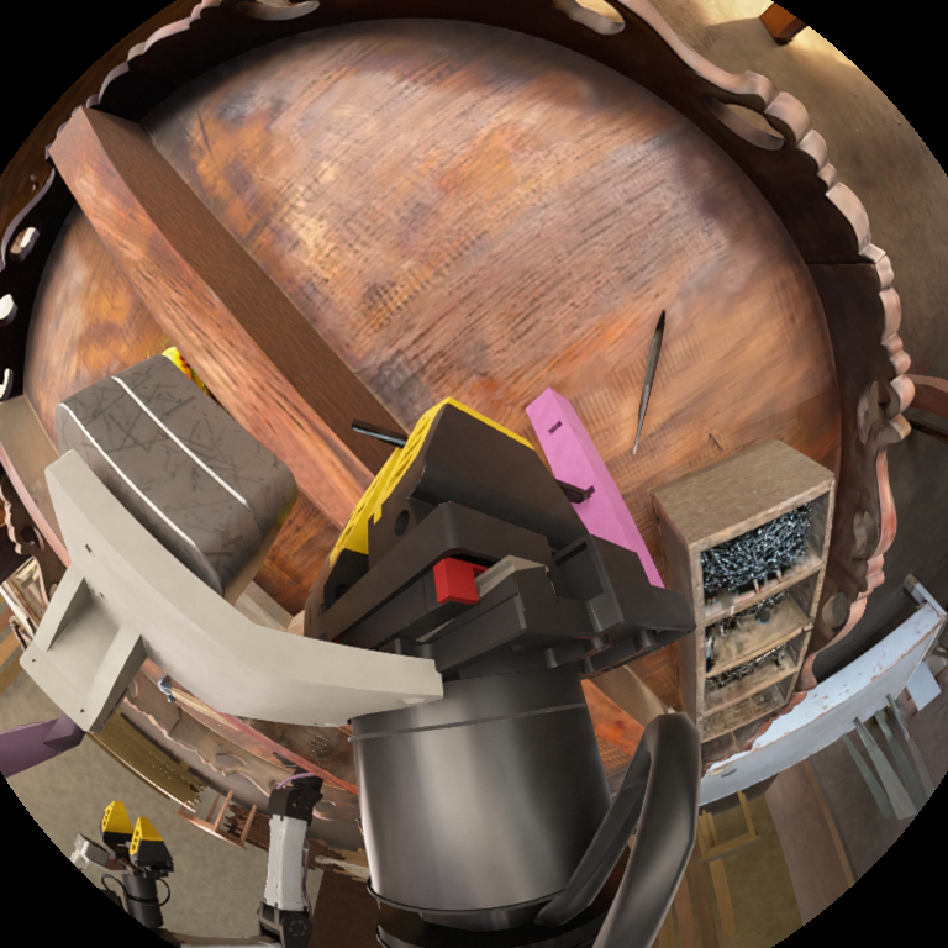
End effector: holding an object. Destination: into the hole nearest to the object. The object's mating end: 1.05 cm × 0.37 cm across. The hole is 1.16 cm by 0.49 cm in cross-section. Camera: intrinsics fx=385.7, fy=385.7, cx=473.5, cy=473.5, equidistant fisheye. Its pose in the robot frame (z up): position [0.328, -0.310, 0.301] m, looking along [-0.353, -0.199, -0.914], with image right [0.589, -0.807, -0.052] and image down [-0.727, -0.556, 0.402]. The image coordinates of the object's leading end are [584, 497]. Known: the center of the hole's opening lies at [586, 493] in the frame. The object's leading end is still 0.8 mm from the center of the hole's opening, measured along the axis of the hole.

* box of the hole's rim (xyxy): [577, 484, 595, 502]
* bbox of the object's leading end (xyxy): [577, 491, 591, 504]
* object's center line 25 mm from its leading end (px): [558, 490]
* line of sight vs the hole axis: 38°
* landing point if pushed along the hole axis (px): [585, 498]
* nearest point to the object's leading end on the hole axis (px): [585, 493]
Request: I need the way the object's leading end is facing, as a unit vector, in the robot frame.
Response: [0.07, -0.83, -0.55]
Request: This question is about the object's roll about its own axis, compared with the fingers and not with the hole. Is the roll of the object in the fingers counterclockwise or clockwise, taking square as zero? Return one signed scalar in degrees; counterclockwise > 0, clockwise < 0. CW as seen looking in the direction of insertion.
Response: -8
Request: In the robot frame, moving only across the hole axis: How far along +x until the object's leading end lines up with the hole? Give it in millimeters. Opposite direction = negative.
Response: +2
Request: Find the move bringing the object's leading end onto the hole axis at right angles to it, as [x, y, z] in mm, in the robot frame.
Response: [2.2, 0.6, -1.3]
